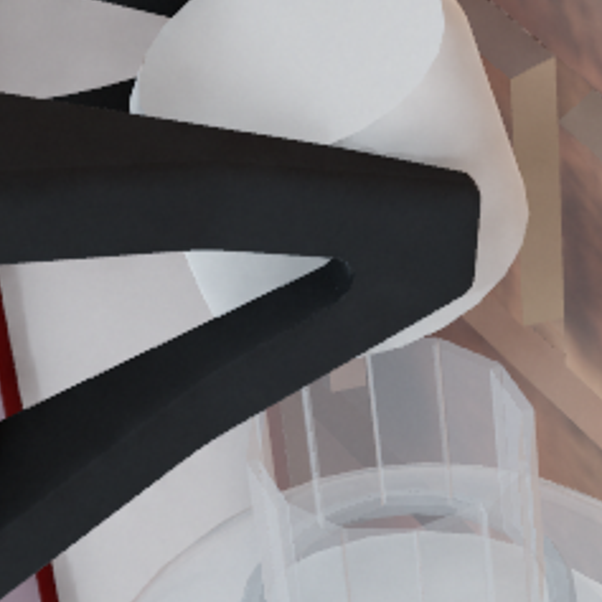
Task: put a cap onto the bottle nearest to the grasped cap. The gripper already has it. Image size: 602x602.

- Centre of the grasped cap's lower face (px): [363, 240]
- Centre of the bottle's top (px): [390, 434]
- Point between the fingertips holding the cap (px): [427, 132]
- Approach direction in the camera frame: [0.04, 0.70, 0.72]
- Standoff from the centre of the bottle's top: 1.5 cm
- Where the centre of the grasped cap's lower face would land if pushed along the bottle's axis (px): [373, 336]
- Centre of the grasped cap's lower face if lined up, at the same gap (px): [379, 338]
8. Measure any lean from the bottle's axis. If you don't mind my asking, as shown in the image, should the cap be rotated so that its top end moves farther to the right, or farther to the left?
Its top end should move 12° farther to the right.
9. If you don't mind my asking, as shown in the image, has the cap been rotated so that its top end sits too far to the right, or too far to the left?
Its top end sits 12° too far to the left.
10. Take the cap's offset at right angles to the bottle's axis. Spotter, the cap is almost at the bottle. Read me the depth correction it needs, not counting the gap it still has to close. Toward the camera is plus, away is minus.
+16 mm
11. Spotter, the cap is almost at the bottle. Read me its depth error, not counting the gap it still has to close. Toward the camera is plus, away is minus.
-16 mm
